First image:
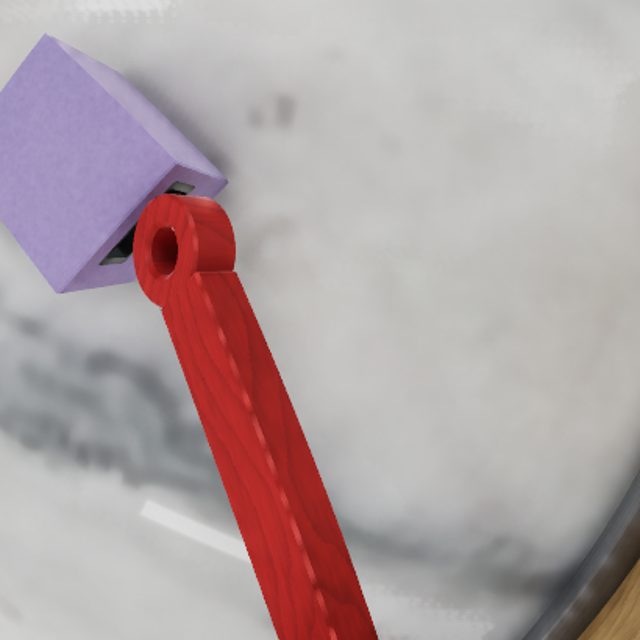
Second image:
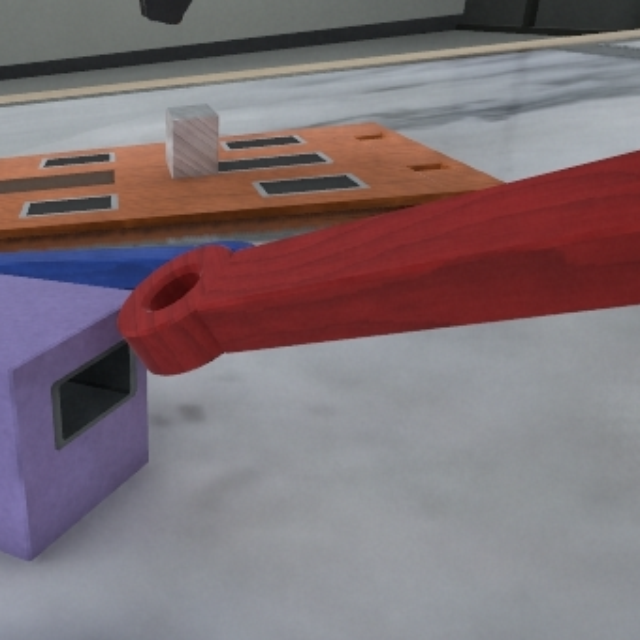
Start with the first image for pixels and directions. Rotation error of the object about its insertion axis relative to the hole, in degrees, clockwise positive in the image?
-24

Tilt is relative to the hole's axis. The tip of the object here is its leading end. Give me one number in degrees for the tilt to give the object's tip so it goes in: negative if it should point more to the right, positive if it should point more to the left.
+17°

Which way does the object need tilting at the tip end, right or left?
Left

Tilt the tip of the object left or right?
Left

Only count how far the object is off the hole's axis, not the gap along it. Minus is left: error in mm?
5.3 mm

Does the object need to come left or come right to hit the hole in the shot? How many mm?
Left, 5.3 mm

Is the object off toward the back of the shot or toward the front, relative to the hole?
Toward the front

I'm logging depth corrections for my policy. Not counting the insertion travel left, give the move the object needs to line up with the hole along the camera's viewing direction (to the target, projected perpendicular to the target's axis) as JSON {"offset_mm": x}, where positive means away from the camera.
{"offset_mm": 13.2}

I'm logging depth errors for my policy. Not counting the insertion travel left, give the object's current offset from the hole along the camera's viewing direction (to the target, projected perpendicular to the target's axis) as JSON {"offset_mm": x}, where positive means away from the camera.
{"offset_mm": -13.2}

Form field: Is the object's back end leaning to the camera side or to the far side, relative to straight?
The back end leans 15° to the camera side.
